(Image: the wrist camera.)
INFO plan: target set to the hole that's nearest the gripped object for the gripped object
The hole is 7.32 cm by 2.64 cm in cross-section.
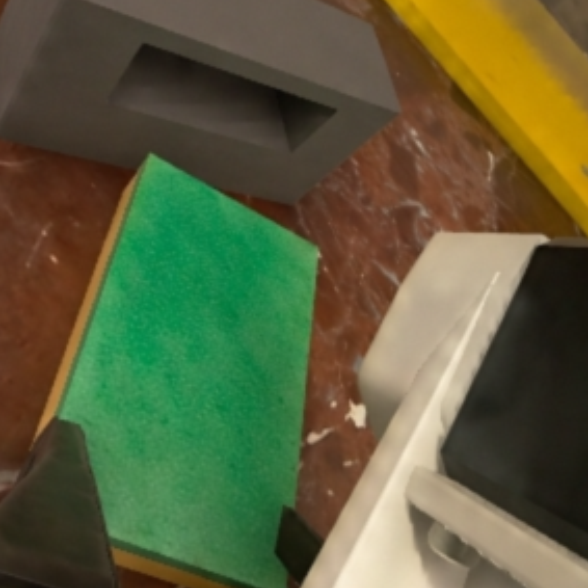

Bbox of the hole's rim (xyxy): [103, 42, 339, 154]
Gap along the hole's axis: 21.2 mm
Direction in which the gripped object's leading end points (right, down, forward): [0.16, -0.77, 0.62]
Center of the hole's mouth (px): (227, 106)

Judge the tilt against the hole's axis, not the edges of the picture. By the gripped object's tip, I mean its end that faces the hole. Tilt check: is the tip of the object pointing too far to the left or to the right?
right
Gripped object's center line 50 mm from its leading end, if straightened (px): (246, 353)
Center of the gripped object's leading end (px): (222, 218)

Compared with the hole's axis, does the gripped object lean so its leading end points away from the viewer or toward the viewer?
Away

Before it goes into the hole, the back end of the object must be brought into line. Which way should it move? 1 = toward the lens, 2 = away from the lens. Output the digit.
2
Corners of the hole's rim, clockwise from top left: (143, 42), (339, 109), (291, 154), (103, 102)

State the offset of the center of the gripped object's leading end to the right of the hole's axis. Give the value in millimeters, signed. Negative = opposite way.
-8.4
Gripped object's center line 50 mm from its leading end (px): (196, 337)
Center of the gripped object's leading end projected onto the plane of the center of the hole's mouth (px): (213, 168)

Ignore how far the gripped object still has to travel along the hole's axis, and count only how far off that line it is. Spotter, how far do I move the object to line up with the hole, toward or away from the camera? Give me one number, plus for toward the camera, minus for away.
+32.7 mm

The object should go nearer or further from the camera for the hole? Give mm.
Nearer, 32.7 mm.
